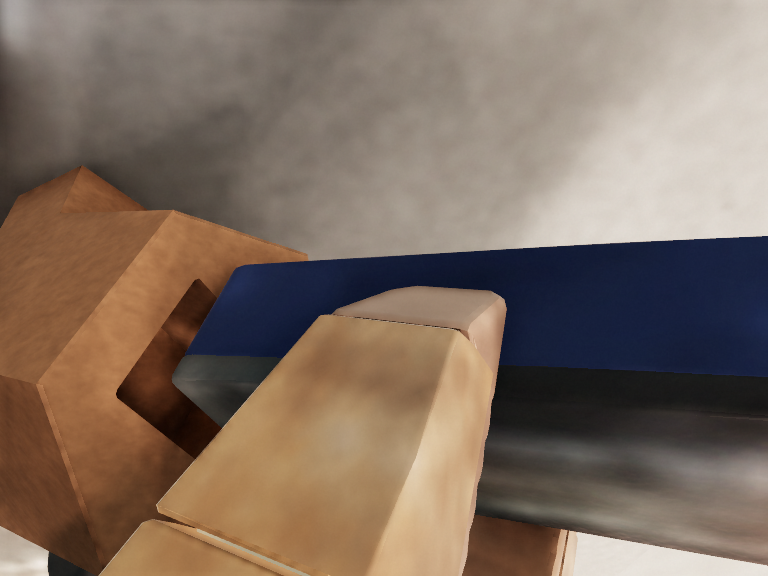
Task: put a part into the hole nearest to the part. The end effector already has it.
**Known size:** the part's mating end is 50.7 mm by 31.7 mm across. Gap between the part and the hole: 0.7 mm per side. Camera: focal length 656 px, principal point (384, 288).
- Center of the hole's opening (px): (223, 394)
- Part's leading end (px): (256, 379)
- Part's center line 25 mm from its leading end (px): (340, 385)
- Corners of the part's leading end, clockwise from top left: (231, 267), (324, 379), (279, 483), (164, 379)
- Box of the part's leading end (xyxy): [164, 267, 324, 483]
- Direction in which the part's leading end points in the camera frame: [-0.86, 0.02, 0.51]
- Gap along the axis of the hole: 8.2 mm
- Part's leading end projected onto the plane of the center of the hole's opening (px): (233, 375)
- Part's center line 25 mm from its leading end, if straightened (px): (335, 393)
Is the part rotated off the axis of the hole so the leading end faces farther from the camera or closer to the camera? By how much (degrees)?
3 deg closer
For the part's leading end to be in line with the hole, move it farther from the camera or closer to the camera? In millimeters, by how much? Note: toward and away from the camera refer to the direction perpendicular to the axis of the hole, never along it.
1.9 mm closer
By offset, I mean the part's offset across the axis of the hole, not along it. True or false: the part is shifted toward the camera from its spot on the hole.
False
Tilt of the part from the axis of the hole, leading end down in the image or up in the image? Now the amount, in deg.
5 deg down
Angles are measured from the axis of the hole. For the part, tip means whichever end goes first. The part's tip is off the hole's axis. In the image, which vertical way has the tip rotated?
Down
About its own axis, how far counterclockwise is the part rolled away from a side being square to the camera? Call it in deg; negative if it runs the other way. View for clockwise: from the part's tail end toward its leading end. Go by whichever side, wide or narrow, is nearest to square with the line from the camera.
-31
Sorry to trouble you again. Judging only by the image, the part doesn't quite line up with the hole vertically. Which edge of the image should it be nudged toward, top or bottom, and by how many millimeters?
Bottom, 5.0 mm
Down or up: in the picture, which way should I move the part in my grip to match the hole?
down
